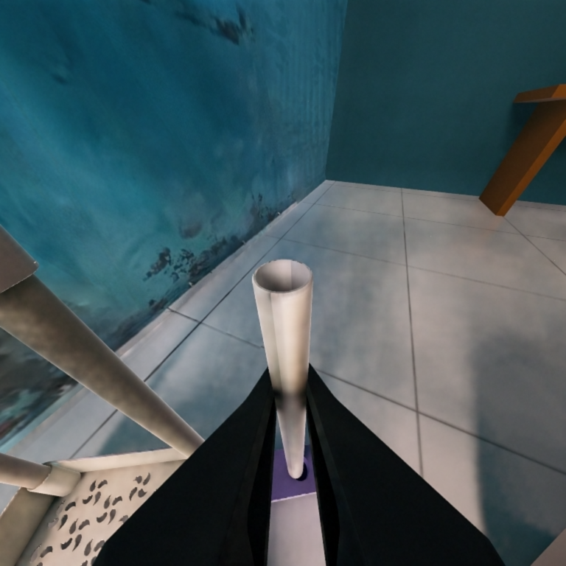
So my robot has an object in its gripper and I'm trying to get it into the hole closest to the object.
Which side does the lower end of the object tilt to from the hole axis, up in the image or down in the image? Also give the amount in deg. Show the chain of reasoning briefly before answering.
Lower end at (295,467)
50 mm back along its center line: (294,456)
If it were straight, that would be at (298,459)
The difference has a component of 3.4 px up in the image
At about 1.53 px/mm, that's 3.4 / 1.53 = 2.2 mm
Its tail end leans asin(2.2 / 50) = 3° that way, so its lower end points down in the image
Answer: Down, 3 deg
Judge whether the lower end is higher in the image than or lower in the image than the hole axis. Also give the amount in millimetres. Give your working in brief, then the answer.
Lower end at (295,467), hole at (300,467)
Gap along the axis ≈ 5.4 mm
Pushed straight in, it lands at (295,468)
Its miss has a component of 0.9 px down in the image
Scale that way ≈ 1.31 px/mm
Offset = 0.9 / 1.31 = 0.7 mm
Answer: Lower, 0.7 mm
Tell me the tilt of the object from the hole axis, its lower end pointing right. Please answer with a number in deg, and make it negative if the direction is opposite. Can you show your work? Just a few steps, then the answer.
Lower end at (295,467)
50 mm back along its center line: (294,456)
If it were straight, that would be at (298,459)
The difference has a component of 3.3 px left
At about 1.15 px/mm, that's 3.3 / 1.15 = 2.9 mm
Its tail end leans asin(2.9 / 50) = 3° that way, so its lower end points right
Answer: 3
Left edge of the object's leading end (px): (287,467)
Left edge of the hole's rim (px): (290,467)
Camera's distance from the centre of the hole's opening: 28.3 cm
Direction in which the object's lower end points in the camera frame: [0.05, 0.79, 0.61]
